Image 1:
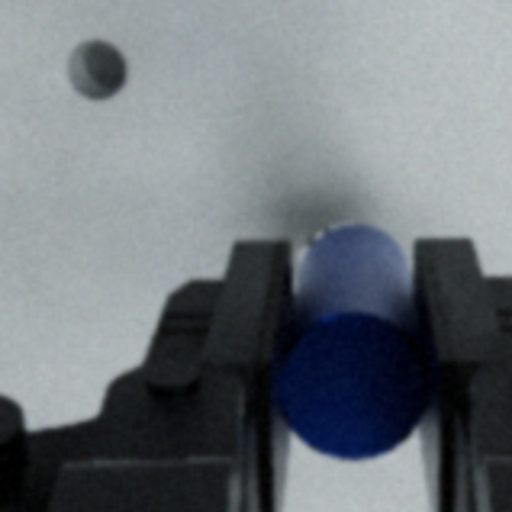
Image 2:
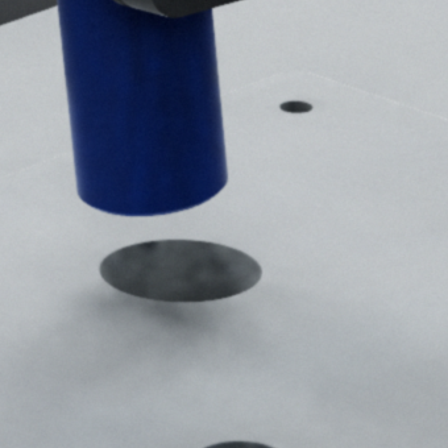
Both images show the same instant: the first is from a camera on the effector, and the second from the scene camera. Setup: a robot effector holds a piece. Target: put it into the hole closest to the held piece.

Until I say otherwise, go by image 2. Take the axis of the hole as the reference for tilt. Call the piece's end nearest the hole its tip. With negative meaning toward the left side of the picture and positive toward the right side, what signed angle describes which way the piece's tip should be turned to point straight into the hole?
-6°
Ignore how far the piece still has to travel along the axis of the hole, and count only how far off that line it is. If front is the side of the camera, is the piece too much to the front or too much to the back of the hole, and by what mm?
Too much to the front, 1.8 mm.
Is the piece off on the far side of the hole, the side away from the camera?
No
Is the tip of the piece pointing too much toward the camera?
No
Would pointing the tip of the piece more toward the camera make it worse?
No
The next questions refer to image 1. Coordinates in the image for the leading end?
(355, 278)
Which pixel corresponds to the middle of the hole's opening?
(352, 278)
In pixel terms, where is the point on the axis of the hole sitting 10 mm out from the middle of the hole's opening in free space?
(347, 301)
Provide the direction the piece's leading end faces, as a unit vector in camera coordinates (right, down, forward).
[0.03, -0.12, 0.99]
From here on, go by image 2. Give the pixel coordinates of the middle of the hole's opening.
(180, 269)
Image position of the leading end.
(152, 187)
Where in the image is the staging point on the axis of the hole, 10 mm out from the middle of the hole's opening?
(182, 182)
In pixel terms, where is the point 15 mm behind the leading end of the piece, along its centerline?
(139, 57)
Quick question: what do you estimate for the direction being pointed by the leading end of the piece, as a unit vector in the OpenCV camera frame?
[0.09, 0.91, 0.42]
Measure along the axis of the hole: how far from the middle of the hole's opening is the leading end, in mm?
10.1 mm
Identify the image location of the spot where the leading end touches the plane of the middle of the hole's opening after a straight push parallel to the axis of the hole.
(151, 275)
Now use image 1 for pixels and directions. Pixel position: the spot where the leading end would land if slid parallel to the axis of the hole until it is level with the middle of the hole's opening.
(359, 257)
